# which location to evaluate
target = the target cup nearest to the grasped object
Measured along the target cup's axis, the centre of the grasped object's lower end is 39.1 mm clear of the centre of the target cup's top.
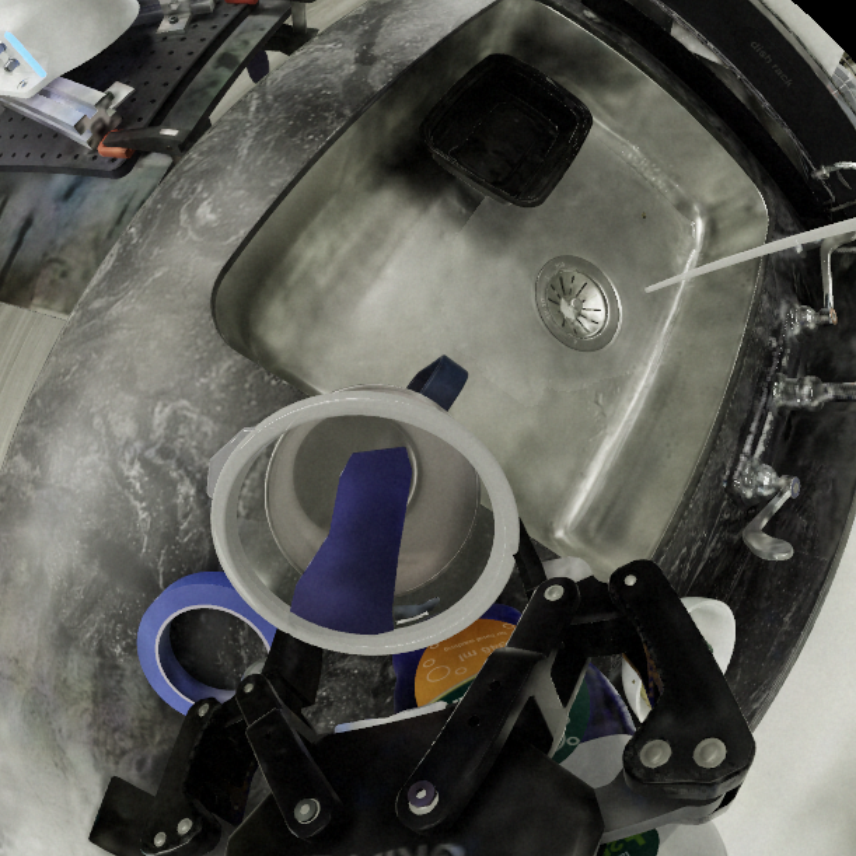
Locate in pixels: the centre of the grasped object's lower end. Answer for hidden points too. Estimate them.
(359, 544)
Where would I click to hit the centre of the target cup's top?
(375, 495)
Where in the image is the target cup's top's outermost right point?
(482, 493)
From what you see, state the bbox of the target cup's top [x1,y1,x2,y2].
[263, 383, 482, 601]
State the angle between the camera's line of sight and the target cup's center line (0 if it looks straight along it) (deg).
10
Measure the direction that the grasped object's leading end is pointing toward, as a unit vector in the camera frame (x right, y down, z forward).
[0.05, -0.46, 0.89]
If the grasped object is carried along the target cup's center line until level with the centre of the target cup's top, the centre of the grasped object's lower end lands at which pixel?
(351, 520)
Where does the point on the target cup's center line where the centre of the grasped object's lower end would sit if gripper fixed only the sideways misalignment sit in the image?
(390, 513)
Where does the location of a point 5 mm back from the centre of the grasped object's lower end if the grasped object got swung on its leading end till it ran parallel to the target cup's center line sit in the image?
(361, 549)
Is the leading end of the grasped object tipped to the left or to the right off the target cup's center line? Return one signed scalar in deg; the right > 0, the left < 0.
10
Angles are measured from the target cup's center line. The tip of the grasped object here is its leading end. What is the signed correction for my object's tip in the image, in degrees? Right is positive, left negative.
-10°
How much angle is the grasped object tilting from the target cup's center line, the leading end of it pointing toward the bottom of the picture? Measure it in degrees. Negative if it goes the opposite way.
-21
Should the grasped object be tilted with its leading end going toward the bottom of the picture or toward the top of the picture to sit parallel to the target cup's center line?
down
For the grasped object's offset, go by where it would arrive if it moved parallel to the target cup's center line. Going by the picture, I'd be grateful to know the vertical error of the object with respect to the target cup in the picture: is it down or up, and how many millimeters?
Down, 9.5 mm
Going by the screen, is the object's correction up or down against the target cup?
The correction is up on the screen.
